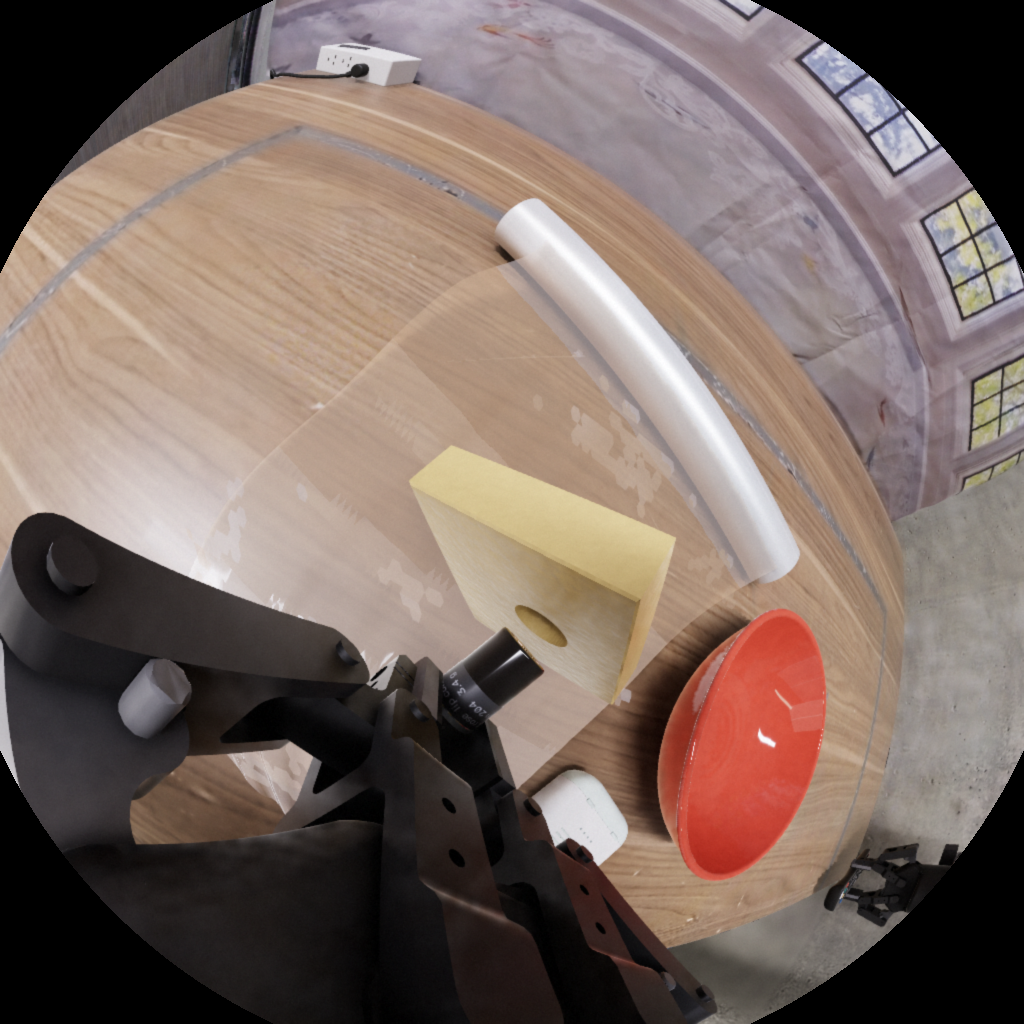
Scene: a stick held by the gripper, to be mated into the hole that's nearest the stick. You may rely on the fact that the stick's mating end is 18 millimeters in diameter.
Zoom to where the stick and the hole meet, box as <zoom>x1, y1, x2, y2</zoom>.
<zoom>390, 560, 600, 770</zoom>
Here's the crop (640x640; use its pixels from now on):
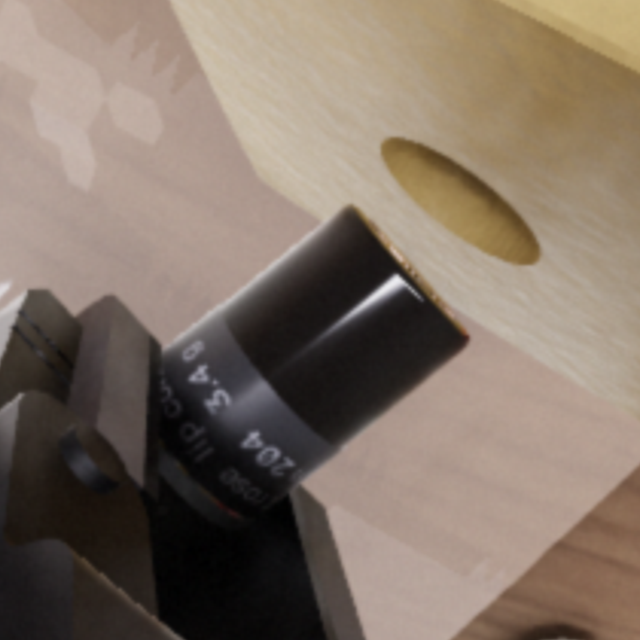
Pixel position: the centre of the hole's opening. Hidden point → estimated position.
(459, 203)
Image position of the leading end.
(413, 269)
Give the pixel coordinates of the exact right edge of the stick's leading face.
(475, 339)
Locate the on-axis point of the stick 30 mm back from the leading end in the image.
(175, 459)
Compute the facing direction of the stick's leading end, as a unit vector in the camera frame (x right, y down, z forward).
[0.76, -0.63, 0.17]
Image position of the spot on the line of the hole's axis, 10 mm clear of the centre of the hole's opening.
(399, 278)
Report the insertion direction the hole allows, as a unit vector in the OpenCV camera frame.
[0.61, -0.64, 0.46]
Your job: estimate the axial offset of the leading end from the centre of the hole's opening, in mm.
10 mm
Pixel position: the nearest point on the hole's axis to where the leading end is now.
(401, 275)
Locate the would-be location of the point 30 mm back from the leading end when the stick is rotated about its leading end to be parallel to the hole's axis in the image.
(210, 511)
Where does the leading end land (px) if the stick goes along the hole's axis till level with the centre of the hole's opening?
(473, 194)
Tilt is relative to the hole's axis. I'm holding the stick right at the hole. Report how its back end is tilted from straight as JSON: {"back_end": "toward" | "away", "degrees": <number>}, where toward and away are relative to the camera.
{"back_end": "away", "degrees": 16}
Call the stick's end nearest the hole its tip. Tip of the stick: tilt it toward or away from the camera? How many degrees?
Away, 16°
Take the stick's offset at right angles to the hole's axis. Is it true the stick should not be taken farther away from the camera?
No
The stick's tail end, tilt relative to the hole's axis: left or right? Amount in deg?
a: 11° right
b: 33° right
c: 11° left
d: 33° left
c
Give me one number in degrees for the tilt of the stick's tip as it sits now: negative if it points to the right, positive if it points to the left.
-11°
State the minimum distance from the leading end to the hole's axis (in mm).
5 mm
